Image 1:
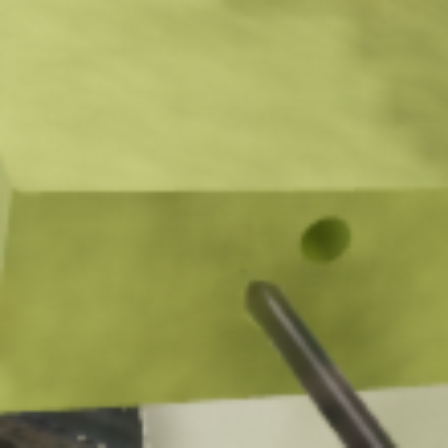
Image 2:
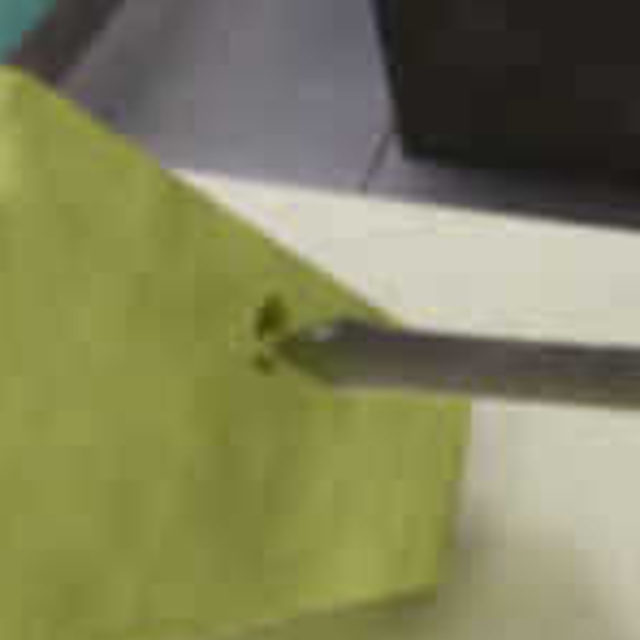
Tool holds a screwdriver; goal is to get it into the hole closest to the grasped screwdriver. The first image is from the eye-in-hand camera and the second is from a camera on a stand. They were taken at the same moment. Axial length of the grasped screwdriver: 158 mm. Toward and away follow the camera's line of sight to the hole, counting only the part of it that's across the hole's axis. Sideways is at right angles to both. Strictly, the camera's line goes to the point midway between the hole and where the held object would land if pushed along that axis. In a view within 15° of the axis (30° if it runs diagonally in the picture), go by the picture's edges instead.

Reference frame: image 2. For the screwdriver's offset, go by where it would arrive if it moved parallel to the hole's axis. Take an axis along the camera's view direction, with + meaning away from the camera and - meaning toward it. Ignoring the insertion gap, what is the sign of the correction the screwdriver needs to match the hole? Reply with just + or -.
+

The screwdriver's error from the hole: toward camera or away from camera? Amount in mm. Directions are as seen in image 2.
Toward camera, 10.2 mm.

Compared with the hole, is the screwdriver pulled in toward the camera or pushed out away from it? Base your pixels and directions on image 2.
Pulled in

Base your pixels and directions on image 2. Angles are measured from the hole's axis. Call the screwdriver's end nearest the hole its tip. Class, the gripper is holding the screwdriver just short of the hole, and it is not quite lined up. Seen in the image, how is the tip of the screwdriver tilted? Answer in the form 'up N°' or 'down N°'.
down 3°

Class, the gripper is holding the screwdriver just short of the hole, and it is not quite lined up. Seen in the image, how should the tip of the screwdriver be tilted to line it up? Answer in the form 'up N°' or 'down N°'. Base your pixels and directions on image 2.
up 3°

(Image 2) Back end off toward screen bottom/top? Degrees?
Toward screen top, 3°

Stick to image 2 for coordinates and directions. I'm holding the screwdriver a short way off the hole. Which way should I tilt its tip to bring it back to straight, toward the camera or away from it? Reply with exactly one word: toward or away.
away

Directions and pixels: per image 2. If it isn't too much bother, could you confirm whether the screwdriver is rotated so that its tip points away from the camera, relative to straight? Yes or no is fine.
No

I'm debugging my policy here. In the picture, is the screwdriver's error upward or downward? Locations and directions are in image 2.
Downward

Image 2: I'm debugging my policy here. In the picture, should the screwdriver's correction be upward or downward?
Upward
